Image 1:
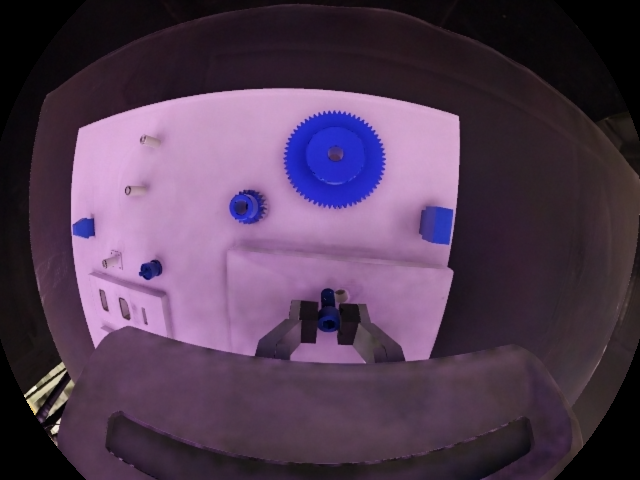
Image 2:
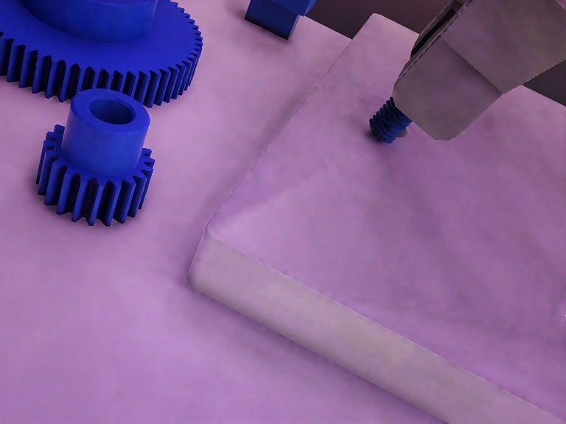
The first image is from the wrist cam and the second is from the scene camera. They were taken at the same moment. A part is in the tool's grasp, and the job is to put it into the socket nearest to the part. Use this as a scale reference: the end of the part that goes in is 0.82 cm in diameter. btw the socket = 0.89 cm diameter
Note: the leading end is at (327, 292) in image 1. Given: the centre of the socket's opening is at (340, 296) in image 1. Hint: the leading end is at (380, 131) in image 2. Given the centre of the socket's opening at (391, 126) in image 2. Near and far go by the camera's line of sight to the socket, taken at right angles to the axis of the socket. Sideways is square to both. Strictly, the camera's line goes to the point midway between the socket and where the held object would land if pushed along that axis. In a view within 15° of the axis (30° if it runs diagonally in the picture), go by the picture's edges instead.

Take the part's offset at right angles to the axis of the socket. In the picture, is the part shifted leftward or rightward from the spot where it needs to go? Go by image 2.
It's shifted leftward.
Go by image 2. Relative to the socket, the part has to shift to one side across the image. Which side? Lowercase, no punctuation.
right
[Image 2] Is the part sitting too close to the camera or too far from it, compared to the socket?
Too close
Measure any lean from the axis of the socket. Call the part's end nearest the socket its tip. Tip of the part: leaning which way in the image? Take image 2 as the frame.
Left
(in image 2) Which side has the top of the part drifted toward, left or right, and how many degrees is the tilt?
Right, 16°
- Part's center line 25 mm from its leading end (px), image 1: (328, 321)
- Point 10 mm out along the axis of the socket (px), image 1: (341, 302)
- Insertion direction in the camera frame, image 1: [0.03, -0.15, 0.99]
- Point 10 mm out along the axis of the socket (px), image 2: (408, 94)
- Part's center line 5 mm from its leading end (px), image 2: (393, 118)
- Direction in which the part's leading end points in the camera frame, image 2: [-0.58, 0.61, 0.54]
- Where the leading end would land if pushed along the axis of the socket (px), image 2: (377, 135)
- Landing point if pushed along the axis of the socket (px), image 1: (327, 292)
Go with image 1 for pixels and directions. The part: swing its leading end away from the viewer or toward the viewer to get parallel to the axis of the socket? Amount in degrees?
Away, 16°
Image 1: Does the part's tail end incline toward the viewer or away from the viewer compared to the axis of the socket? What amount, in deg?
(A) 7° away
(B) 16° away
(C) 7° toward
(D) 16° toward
B
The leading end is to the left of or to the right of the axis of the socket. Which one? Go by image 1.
Left
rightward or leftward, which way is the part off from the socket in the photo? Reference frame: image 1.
leftward
